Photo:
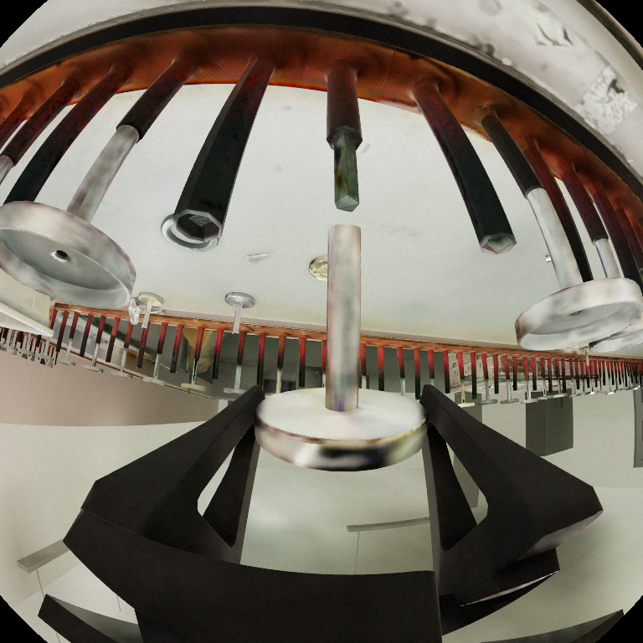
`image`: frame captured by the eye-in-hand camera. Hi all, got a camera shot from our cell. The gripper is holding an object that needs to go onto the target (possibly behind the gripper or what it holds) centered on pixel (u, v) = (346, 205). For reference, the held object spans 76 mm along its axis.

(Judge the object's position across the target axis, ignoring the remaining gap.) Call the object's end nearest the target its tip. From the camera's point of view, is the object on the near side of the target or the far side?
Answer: The far side.

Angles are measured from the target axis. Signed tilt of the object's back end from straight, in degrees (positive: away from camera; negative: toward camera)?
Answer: +20°

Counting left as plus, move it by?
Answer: -0.8 mm
